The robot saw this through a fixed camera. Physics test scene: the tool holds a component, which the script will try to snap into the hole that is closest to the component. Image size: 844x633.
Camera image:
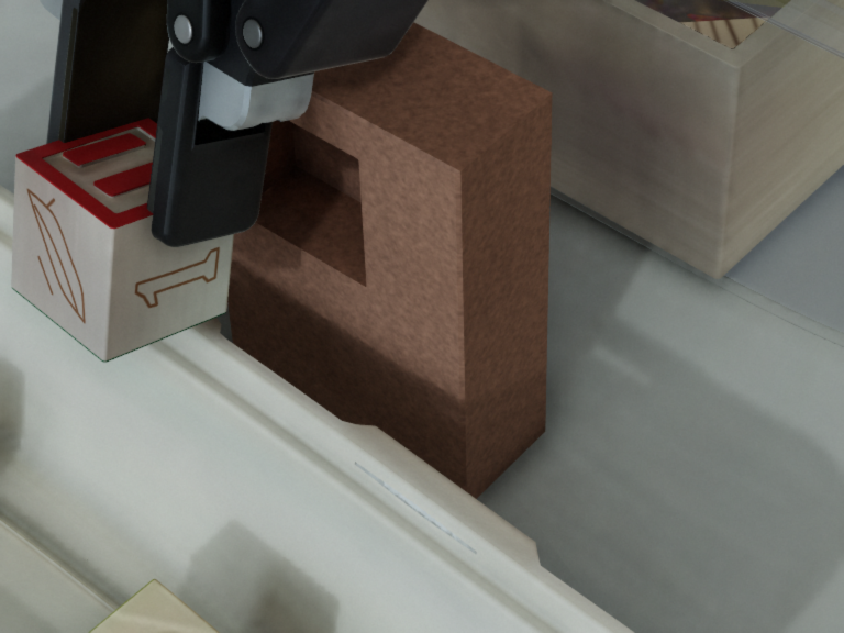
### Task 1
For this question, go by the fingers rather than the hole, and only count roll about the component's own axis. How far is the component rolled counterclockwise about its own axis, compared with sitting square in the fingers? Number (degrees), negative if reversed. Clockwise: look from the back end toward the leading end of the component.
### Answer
-2
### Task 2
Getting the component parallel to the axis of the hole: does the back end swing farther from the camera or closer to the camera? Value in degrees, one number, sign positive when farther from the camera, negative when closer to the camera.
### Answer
7
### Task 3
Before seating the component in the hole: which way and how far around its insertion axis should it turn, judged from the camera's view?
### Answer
clockwise 2°
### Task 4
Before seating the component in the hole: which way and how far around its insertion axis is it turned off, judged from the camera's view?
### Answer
counterclockwise 2°
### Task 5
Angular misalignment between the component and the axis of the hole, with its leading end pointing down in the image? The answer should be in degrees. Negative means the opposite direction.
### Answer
15
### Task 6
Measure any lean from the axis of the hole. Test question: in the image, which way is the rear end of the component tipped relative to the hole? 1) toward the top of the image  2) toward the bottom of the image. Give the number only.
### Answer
1
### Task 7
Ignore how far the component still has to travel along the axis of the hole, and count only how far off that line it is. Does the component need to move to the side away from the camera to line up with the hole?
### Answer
No
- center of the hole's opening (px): (295, 187)
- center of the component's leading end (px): (184, 212)
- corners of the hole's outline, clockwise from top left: (223, 84), (358, 159), (366, 287), (238, 212)
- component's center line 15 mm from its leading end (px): (122, 235)
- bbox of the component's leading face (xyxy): [132, 112, 240, 313]
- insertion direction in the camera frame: [0.64, -0.57, 0.52]
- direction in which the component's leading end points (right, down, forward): [0.72, -0.32, 0.62]
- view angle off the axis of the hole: 59°
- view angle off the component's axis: 56°
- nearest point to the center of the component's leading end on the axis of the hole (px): (218, 250)
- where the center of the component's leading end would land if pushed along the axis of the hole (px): (263, 150)
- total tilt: 17°
